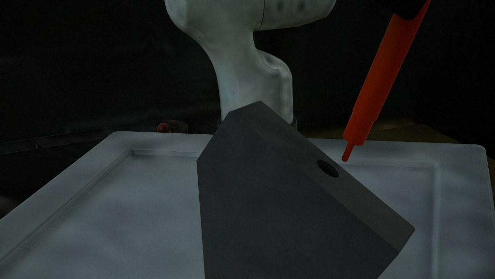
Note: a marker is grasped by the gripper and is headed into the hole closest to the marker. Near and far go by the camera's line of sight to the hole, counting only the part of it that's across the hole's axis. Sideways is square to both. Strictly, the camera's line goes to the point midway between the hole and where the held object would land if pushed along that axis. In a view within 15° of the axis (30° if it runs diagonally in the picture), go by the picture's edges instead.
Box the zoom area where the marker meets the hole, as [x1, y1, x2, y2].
[300, 80, 420, 200]
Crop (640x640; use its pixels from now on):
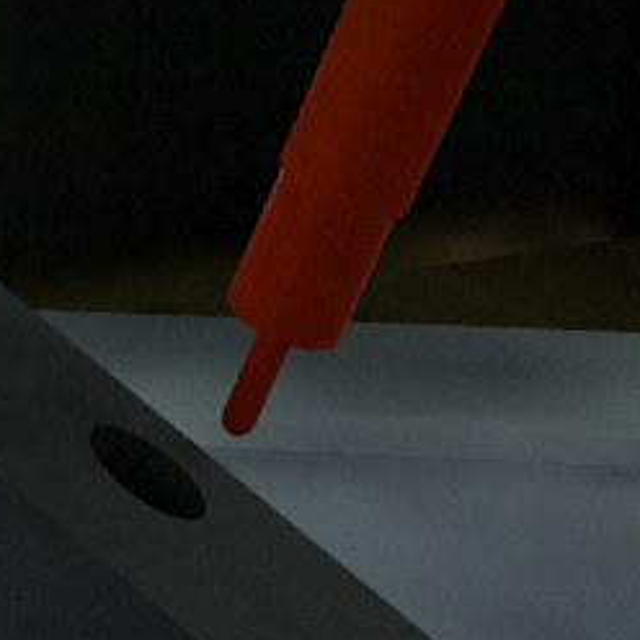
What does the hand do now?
Swing the marker's back end 13° right and 6° away from the camera, pivoting on its leading end. Move the marker 3 mm left and 10 mm toward the camera. Then guide it straight in.
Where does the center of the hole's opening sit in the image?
x=147, y=472
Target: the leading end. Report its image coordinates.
x=232, y=433
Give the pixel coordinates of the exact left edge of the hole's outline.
x=91, y=429
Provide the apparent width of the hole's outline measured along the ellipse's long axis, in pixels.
141 px
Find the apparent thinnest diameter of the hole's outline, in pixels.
52 px
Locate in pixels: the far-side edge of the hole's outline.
x=163, y=452
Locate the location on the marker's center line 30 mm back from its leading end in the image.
x=400, y=52
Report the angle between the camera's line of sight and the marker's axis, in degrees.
64°
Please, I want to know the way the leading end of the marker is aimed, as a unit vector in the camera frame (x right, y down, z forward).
[-0.30, 0.83, 0.46]
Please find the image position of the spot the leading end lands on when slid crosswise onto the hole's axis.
x=166, y=447
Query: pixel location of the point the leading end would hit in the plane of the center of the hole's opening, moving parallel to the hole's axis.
x=213, y=457
